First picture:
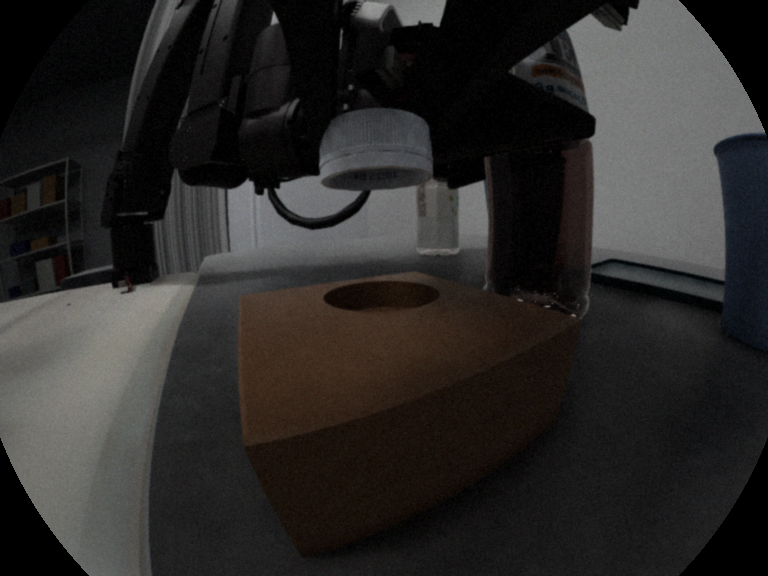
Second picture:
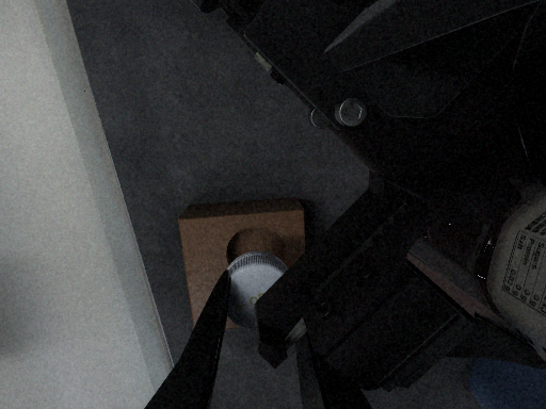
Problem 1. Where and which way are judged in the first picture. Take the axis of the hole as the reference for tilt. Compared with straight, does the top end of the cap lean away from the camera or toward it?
away

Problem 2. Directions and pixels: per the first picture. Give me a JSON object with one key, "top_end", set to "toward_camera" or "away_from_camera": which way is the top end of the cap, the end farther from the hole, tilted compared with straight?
{"top_end": "away_from_camera"}
